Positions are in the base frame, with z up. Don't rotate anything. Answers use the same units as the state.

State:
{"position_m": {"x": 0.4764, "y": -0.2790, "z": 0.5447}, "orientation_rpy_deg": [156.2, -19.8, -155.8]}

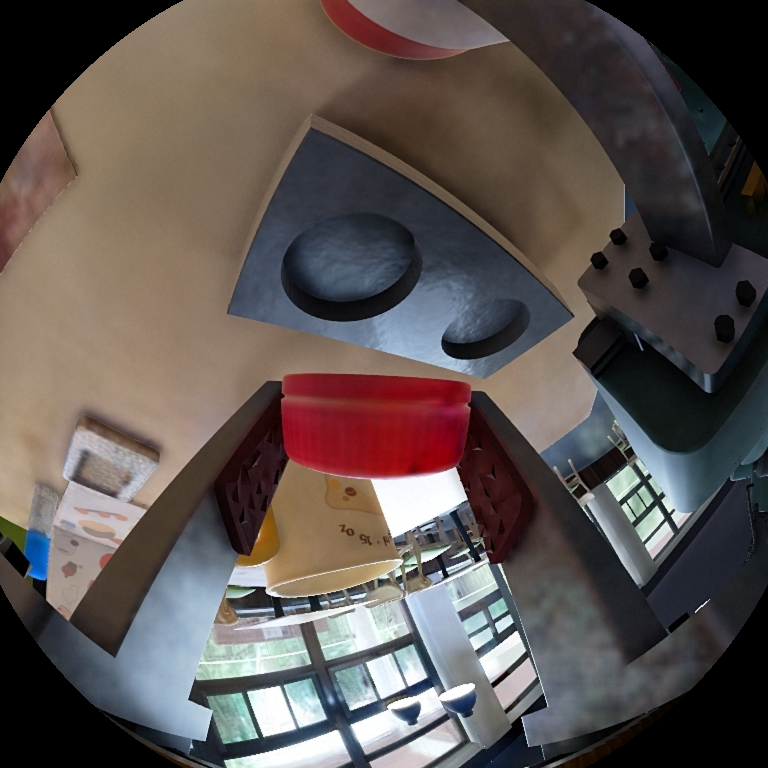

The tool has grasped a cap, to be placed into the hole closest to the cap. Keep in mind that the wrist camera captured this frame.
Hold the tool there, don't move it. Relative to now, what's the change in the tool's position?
{"x": 0.0000, "y": 0.0000, "z": 0.0000}
